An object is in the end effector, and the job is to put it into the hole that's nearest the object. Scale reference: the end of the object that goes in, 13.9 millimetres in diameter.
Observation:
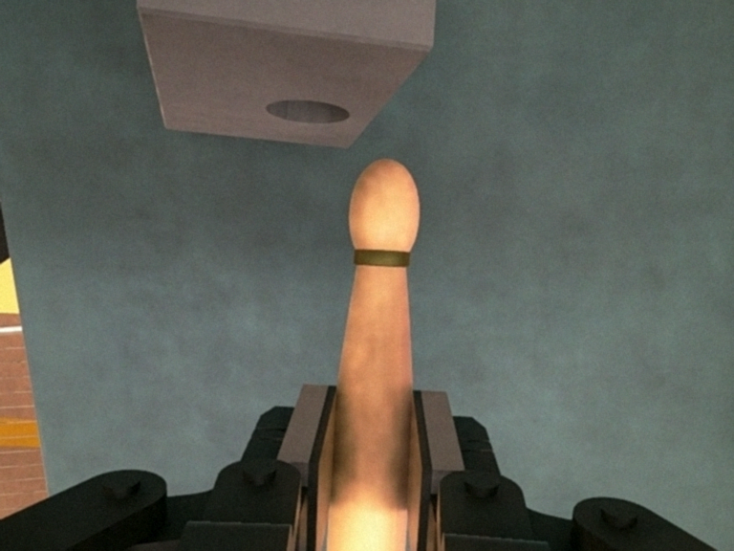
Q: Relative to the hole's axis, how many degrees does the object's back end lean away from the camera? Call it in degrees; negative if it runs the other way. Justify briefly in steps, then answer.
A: Leading end at (387, 159)
50 mm back along its center line: (373, 413)
If it were straight, that would be at (371, 416)
The difference has a component of 2.2 px further from the camera
At about 0.66 px/mm, that's 2.2 / 0.66 = 3.3 mm
Its back end leans asin(3.3 / 50) = 4° that way, so its leading end points nearer to the camera
Answer: 4
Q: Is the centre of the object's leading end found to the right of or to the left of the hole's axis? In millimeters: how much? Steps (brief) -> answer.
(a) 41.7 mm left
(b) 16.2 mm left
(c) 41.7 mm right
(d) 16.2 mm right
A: Leading end at (387, 159), hole at (307, 112)
Gap along the axis ≈ 8.4 mm
Pushed straight in, it lands at (389, 117)
Its miss has a component of 82.1 px to the right
Scale that way ≈ 5.08 px/mm
Offset = 82.1 / 5.08 = 16.2 mm
Answer: d
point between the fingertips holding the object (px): (372, 448)
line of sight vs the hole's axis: 75°
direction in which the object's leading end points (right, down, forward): [0.06, -1.00, -0.01]
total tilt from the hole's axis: 4°
